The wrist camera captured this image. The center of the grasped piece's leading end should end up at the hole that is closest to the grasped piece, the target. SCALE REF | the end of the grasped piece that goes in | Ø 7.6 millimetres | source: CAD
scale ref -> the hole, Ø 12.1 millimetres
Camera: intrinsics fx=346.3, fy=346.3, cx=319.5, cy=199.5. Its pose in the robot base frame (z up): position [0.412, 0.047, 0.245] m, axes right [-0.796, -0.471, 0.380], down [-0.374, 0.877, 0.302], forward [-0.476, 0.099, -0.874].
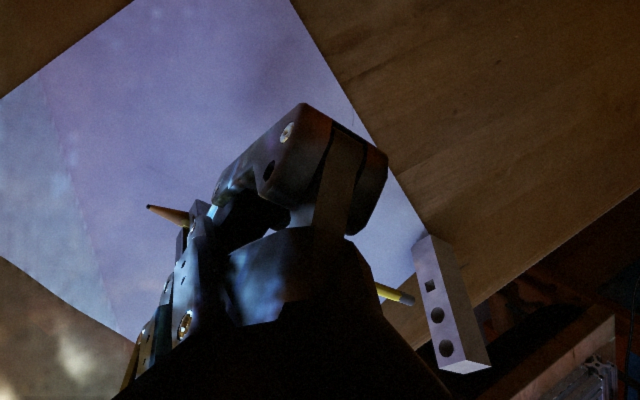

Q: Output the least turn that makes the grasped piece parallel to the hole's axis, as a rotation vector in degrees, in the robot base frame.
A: [0, 1, 0]

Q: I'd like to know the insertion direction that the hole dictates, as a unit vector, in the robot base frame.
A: [-1.00, 0.00, 0.00]

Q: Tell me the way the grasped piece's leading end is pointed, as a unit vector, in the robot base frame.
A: [-1.00, 0.01, -0.01]

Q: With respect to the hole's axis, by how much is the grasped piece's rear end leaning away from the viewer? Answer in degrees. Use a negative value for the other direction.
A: -1

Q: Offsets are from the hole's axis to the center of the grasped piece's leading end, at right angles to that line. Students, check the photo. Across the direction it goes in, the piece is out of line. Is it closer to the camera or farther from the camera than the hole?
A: Closer
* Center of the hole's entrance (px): (437, 315)
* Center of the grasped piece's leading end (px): (411, 300)
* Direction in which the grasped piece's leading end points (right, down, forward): [0.79, 0.38, 0.49]
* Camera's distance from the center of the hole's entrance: 28.3 cm
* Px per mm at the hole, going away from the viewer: 1.2
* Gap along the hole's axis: 32.5 mm
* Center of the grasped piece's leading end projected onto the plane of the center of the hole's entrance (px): (441, 311)
